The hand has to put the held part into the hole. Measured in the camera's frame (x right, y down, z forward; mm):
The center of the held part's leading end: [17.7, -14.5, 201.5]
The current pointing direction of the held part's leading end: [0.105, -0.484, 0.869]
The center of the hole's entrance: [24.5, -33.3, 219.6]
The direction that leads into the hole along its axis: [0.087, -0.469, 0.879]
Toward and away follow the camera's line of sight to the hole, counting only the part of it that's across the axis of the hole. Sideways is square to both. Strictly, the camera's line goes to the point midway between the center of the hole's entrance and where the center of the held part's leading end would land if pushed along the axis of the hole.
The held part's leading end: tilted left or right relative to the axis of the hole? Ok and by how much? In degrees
right, 1°

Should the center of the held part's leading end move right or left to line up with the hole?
right

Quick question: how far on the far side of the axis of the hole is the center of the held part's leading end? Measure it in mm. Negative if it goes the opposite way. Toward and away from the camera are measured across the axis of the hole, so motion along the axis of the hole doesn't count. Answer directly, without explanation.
7.8

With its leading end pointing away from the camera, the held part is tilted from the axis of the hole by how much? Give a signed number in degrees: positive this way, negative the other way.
-1
